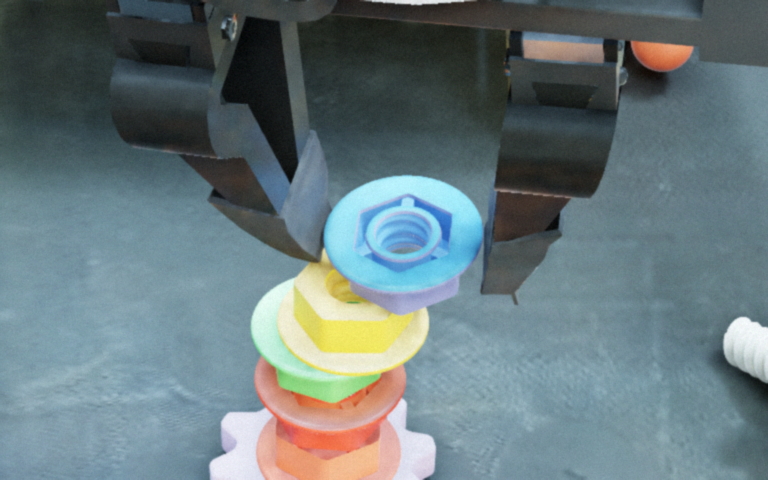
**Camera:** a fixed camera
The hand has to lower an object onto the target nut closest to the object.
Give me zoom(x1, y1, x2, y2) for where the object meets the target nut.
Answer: zoom(150, 80, 550, 480)
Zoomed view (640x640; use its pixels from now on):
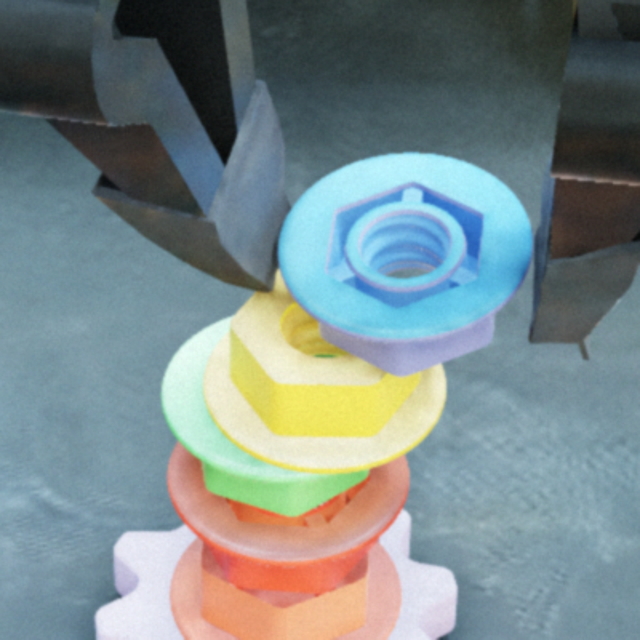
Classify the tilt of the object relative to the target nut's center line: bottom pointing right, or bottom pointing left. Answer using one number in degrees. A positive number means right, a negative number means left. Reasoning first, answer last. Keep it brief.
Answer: Bottom at (409, 303)
10 mm back along its center line: (405, 254)
If it were straight, that would be at (412, 249)
The difference has a component of 6.4 px left
At about 7.34 px/mm, that's 6.4 / 7.34 = 0.9 mm
Its top leans asin(0.9 / 10) = 5° that way, so its bottom points right
Answer: 5
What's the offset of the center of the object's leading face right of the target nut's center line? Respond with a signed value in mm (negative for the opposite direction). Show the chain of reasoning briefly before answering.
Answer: Bottom at (409, 303), target nut at (326, 324)
Gap along the axis ≈ 3.2 mm
Pushed straight on, it lands at (408, 320)
Its miss has a component of 82.1 px right
Scale that way ≈ 7.19 px/mm
Offset = 82.1 / 7.19 = 11.4 mm
Answer: 11.4
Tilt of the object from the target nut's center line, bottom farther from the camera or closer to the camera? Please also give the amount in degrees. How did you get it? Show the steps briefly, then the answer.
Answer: If it were straight, the object would be seen about 47° from end-on
It's seen about 42° from end-on
Its top leans 47 - 42 = 5° closer to the camera, so its bottom points farther from the camera
Answer: Farther, 5°
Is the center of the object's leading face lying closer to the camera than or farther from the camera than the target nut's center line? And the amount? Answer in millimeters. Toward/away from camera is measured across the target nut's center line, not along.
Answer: Farther, 1.4 mm
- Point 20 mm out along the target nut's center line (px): (329, 215)
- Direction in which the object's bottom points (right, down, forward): [0.06, 0.68, 0.73]
